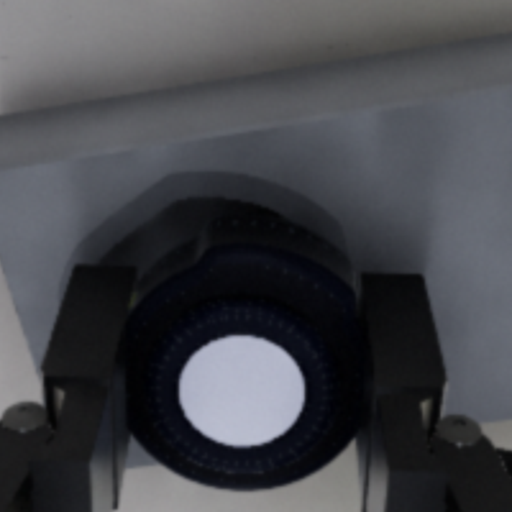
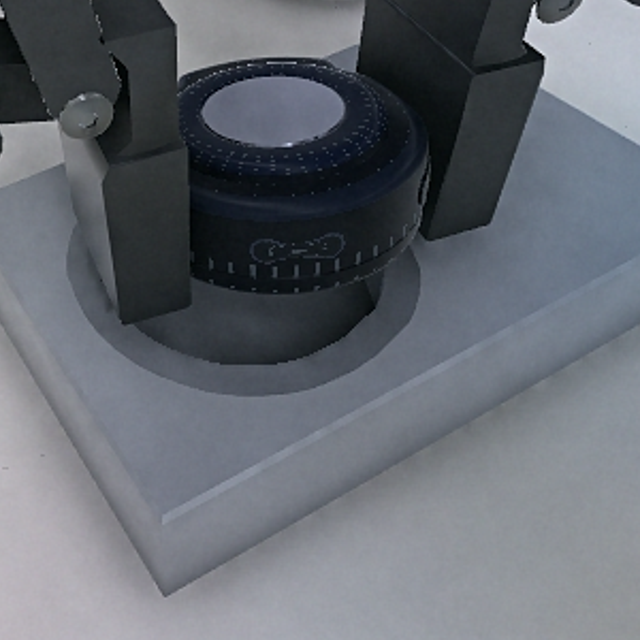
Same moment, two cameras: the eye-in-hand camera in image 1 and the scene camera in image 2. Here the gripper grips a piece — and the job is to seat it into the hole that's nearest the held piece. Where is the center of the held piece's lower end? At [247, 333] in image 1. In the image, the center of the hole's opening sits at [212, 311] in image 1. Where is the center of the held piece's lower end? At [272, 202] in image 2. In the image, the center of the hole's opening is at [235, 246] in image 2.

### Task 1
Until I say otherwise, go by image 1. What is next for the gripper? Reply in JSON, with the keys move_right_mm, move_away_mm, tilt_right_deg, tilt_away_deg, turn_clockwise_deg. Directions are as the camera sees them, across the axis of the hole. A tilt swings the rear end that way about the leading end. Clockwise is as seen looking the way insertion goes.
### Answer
{"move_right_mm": -4.3, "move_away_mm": 0.6, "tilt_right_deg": 1, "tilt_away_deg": 9, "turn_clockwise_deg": 0}
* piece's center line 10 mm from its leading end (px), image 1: [244, 375]
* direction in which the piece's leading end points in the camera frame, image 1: [0.03, -0.34, 0.94]
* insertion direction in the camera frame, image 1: [0.02, -0.48, 0.88]
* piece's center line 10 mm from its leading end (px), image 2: [270, 122]
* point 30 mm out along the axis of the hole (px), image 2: [247, 10]
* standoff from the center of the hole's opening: 4.9 mm
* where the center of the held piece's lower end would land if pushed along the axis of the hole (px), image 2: [269, 233]
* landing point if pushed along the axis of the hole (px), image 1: [247, 309]
